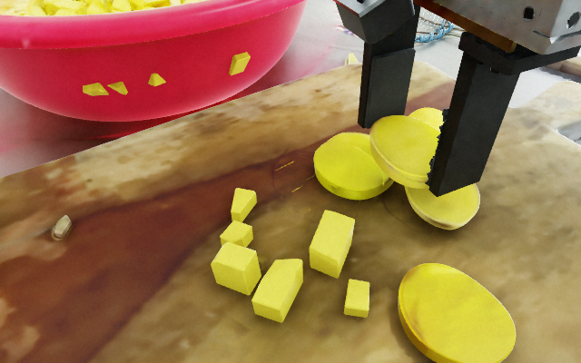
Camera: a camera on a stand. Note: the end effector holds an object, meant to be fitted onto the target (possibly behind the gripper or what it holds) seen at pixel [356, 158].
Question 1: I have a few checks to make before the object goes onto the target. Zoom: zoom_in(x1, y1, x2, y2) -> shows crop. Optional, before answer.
zoom_in(291, 73, 581, 363)
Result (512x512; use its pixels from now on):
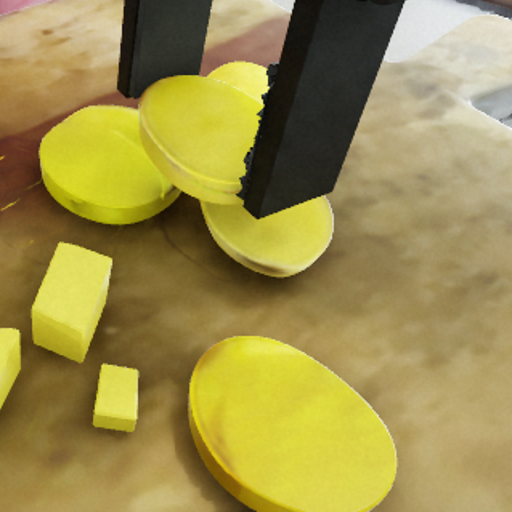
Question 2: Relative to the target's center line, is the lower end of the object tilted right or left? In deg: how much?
0°
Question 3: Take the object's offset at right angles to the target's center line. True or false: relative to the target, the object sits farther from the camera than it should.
False
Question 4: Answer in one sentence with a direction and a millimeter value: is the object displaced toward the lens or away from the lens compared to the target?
It is displaced 16.5 mm toward the lens.
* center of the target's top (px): [114, 151]
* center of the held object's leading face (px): [206, 148]
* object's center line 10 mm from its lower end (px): [211, 124]
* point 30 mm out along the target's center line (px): [123, 82]
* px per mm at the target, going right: 2.8
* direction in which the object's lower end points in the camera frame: [0.01, 0.75, 0.66]
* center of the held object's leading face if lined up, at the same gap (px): [120, 106]
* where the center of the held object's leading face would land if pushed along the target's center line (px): [196, 194]
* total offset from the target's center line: 34.5 mm
